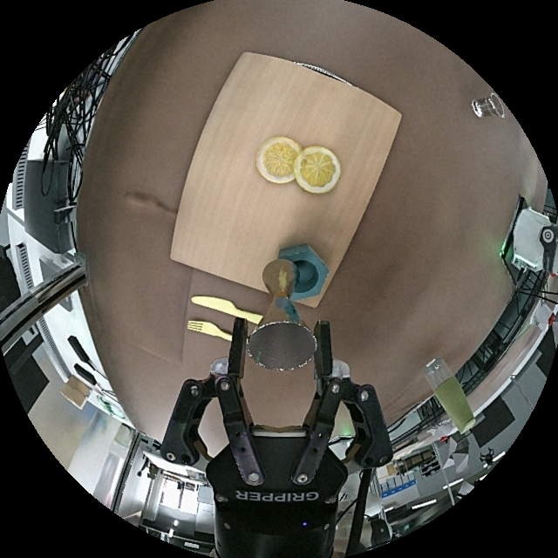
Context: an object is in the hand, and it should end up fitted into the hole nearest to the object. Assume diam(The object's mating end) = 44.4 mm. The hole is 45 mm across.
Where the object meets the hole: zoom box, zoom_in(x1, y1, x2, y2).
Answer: zoom_in(190, 230, 340, 380)
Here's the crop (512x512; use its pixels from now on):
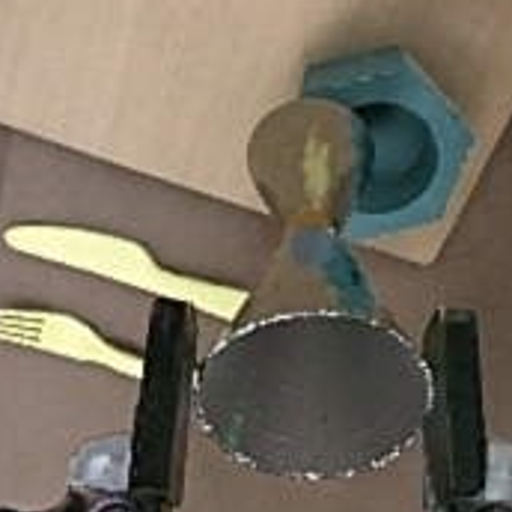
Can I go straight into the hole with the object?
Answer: No. Move the object 23.4 mm right and 9.7 mm away from the camera. Then push it straight in.
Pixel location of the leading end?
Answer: (311, 159)
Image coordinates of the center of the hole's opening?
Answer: (378, 160)
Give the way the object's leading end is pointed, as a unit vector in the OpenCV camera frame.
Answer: [0.00, -0.43, 0.90]
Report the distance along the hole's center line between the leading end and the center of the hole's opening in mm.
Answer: Hard to tell at this size: about 2 to 28 mm. A closer look would help.
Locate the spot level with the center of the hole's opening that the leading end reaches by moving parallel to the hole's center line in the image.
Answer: (310, 144)
